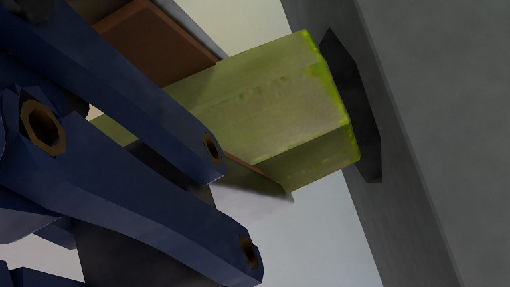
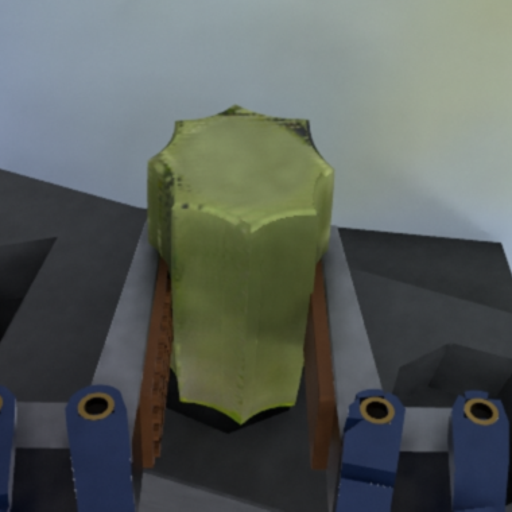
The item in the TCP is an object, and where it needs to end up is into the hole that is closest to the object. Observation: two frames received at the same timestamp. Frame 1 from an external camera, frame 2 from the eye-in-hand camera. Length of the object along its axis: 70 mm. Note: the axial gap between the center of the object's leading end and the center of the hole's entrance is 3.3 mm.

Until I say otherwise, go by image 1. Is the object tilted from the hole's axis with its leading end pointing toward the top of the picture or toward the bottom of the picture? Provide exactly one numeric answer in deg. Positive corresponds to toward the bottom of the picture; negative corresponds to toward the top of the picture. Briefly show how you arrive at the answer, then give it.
Leading end at [333, 94]
30 mm back along its center line: [232, 137]
If it were straight, that would be at [229, 129]
The difference has a component of 8.2 px toward the bottom of the picture
At about 3.67 px/mm, that's 8.2 / 3.67 = 2.2 mm
Its tail end leans asin(2.2 / 30) = 4° that way, so its leading end points toward the top of the picture
So: -4
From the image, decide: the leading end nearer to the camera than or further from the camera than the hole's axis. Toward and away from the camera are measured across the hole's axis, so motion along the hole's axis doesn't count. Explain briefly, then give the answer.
Image 1: leading end at [333, 94], hole at [347, 107]
Image 2: leading end at [238, 359], hole at [226, 349]
Let g be the gap along the axis, d the offset away from image 1's camera, and s the offset downward in image 1
s ≈ -4.7 mm
In image 1 it looks 2.4 mm out along the axis: 0.97 g + 0.25 d = 2.4
In image 2 it looks -2.5 mm out along the axis: 0.44 g + 0.83 d + 0.34 s = -2.5
Solving: g = 3.2 mm, d = -2.8 mm
So: Nearer
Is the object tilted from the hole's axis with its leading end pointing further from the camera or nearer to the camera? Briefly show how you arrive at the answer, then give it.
If it were straight, the object would be seen about 76° from end-on
It's seen about 85° from end-on
Its tail end leans 85 - 76 = 9° further from the camera, so its leading end points nearer to the camera
So: Nearer
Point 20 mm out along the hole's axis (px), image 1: [279, 130]
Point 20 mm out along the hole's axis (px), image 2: [227, 313]
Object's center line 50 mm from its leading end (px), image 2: [244, 227]
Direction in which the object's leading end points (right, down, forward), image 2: [-0.08, 0.72, 0.69]
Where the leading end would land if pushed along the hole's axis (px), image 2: [238, 365]
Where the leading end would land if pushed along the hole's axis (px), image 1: [344, 90]
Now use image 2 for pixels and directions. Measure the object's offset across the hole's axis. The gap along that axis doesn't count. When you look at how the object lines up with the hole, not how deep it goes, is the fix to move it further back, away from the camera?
Yes
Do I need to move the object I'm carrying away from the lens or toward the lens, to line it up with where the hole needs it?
I need to move it away from the lens.
